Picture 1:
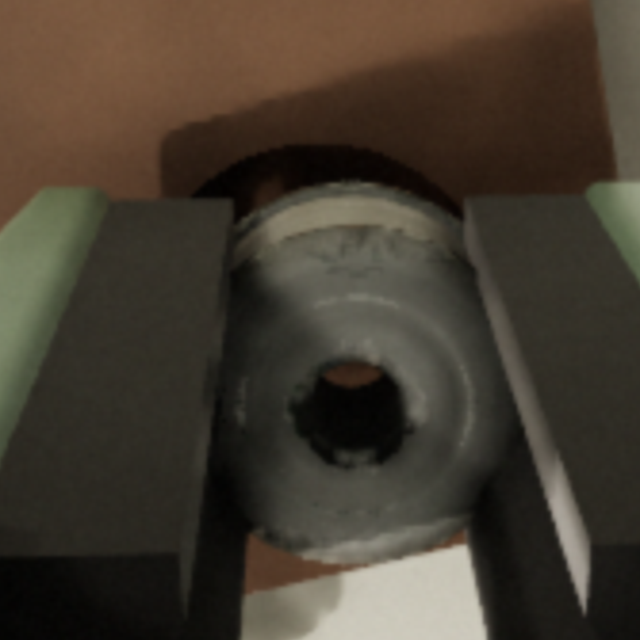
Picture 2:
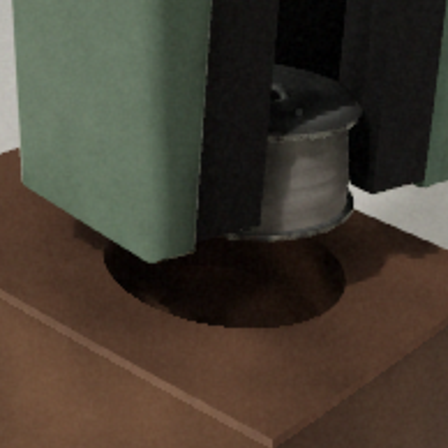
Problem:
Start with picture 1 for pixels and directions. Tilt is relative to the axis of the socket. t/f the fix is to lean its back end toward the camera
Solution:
false

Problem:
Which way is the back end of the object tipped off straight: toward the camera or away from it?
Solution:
The back end is tipped toward the camera.

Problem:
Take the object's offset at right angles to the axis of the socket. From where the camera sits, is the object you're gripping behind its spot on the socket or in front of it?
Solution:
In front

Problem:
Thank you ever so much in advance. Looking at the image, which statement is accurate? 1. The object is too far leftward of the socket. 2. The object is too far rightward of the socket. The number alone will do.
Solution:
2
